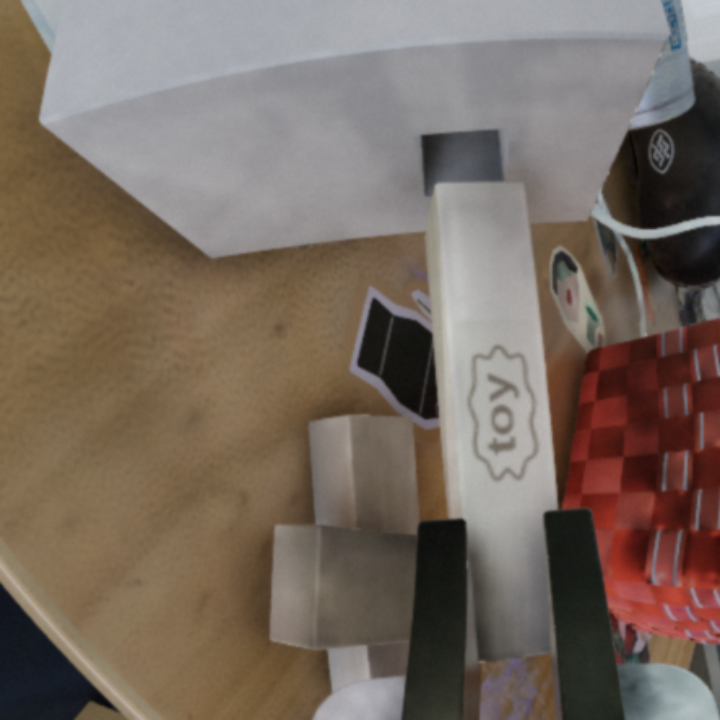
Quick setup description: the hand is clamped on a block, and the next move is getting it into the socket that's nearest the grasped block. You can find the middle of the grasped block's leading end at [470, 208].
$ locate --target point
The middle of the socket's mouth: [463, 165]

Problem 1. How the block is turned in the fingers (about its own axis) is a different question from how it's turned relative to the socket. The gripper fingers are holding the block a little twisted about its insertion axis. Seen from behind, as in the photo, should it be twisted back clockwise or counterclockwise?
Counterclockwise
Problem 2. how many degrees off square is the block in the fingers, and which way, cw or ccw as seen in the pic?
11° cw
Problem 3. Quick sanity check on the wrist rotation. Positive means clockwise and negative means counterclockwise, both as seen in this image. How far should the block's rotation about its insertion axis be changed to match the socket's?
-8°
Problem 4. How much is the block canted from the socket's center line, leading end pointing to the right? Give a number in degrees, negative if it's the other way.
0
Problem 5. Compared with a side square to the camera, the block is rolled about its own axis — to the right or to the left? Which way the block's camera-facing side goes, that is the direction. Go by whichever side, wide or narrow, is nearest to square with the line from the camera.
right
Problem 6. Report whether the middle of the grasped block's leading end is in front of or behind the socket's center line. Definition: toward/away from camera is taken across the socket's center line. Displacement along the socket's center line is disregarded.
behind
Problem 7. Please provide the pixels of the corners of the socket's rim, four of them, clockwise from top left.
[413, 135], [510, 128], [504, 190], [425, 196]
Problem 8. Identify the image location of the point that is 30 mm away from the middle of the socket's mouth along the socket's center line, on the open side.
[477, 330]
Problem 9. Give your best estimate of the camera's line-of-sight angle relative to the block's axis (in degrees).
68
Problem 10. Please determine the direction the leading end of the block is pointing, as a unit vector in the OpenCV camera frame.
[-0.09, -1.00, 0.03]
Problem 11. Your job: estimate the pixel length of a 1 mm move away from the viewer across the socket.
2.4
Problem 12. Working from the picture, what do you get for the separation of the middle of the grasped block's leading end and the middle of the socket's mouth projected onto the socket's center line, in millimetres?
7
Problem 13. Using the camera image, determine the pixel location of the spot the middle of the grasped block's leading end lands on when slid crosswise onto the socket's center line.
[466, 202]
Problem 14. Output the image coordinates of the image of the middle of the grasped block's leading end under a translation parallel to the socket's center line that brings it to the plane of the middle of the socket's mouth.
[467, 172]
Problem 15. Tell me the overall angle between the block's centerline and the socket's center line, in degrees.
0
